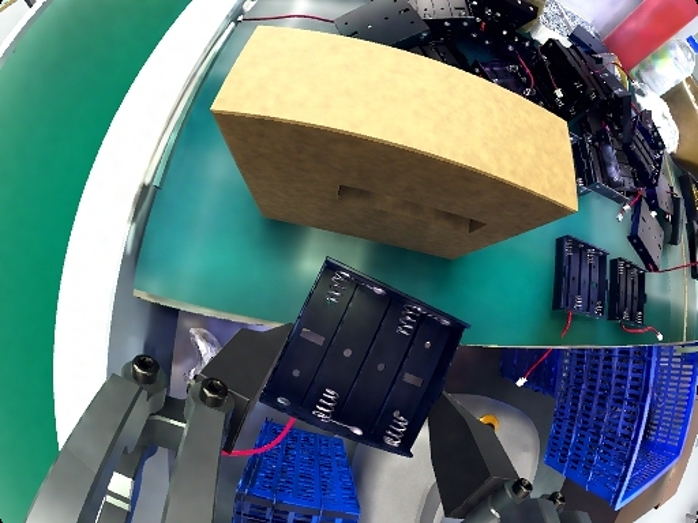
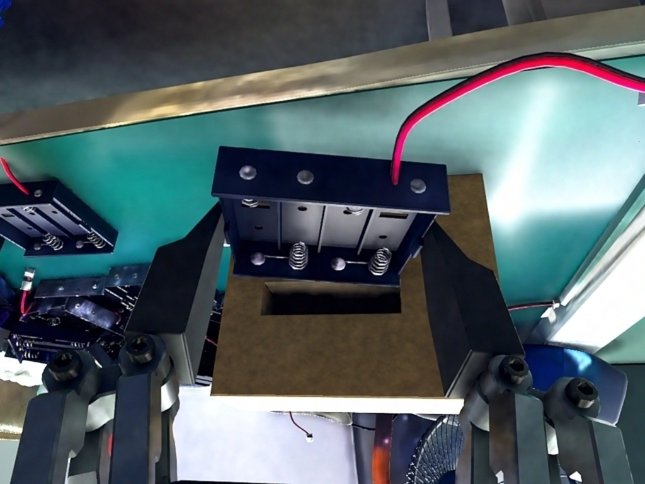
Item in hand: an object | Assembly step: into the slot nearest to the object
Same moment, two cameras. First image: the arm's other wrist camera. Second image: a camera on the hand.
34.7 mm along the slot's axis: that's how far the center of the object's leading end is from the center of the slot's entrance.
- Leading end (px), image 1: (398, 293)
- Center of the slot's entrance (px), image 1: (413, 210)
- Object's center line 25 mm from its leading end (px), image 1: (373, 352)
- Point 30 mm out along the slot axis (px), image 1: (401, 281)
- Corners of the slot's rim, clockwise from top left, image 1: (340, 184), (487, 224), (469, 233), (336, 199)
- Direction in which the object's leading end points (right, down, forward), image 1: [0.42, -0.88, 0.22]
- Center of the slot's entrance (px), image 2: (329, 297)
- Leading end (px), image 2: (317, 263)
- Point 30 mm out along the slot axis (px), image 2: (319, 269)
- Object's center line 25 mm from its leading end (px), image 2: (323, 234)
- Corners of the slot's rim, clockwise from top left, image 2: (263, 282), (400, 278), (401, 313), (260, 315)
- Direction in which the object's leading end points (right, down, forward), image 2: [-0.08, 0.43, 0.90]
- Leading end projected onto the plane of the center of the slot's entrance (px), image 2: (330, 296)
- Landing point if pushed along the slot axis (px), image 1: (412, 210)
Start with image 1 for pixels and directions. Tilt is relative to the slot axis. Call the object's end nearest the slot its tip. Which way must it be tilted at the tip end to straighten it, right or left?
left
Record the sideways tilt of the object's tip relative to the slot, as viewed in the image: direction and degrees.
Right, 13°
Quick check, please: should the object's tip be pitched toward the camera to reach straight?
Yes
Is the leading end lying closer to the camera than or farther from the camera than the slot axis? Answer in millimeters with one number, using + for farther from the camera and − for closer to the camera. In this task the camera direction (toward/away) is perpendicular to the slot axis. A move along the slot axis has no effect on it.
0.4
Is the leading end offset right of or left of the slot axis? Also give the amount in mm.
0.4 mm left
